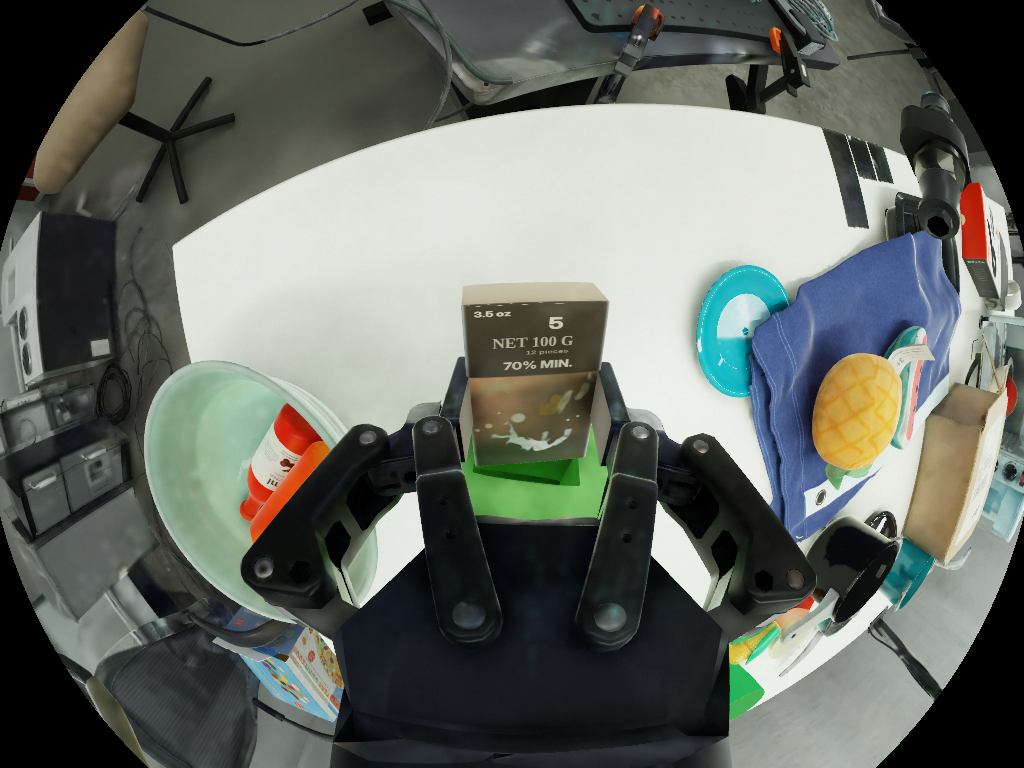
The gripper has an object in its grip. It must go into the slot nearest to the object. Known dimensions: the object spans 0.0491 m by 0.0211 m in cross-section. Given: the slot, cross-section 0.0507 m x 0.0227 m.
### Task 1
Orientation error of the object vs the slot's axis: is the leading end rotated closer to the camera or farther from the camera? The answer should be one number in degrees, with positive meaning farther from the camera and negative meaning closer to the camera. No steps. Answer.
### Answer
-5.4
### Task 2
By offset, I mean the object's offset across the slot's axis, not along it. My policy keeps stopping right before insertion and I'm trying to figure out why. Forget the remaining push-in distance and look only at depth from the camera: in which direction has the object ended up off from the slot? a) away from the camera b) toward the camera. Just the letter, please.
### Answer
a
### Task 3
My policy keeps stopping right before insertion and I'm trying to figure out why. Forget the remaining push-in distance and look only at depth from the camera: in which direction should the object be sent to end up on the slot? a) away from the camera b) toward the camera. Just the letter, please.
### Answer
b
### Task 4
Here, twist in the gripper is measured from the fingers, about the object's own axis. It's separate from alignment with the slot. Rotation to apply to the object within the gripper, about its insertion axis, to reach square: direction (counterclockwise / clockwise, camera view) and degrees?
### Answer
clockwise, 8.0°
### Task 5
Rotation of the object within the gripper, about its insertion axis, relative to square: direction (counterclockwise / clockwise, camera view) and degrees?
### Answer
counterclockwise, 8.0°
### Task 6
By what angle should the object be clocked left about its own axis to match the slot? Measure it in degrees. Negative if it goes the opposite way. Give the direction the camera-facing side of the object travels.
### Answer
7.5
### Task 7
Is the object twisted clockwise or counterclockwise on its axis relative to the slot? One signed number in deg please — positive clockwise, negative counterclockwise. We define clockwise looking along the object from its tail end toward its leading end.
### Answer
-7.5
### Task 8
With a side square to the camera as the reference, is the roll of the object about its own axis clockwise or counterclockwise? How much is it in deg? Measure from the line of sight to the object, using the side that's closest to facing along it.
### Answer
Counterclockwise, 9.4°
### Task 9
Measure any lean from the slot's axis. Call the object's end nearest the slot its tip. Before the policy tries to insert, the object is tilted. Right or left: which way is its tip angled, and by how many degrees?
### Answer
Right, 13.3 degrees
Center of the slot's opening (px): (528, 461)
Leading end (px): (528, 446)
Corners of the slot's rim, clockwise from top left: (477, 434), (577, 448), (580, 487), (472, 473)
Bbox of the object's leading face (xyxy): [474, 428, 585, 467]
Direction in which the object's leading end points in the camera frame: [0.00, 0.82, 0.58]
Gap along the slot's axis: 8.9 mm
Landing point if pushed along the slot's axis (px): (524, 457)
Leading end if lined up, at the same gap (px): (532, 450)
